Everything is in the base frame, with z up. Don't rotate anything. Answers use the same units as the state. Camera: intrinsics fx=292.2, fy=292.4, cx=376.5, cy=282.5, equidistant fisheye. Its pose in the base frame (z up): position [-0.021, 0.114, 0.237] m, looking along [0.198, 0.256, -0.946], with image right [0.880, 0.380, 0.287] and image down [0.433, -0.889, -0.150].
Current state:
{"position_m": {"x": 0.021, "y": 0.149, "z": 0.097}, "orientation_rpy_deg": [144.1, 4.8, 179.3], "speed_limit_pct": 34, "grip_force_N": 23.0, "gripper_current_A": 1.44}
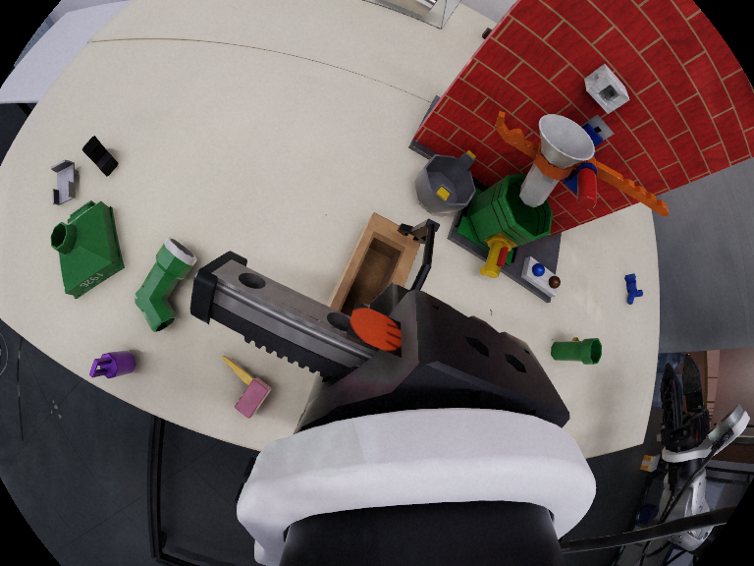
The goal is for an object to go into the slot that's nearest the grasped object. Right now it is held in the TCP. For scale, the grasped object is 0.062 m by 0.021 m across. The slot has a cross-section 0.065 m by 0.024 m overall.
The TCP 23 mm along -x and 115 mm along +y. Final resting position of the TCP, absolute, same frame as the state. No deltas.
{"x": -0.002, "y": 0.264, "z": 0.097}
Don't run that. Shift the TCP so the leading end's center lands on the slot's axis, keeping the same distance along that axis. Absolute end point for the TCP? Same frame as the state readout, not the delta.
{"x": 0.013, "y": 0.140, "z": 0.097}
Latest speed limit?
34%
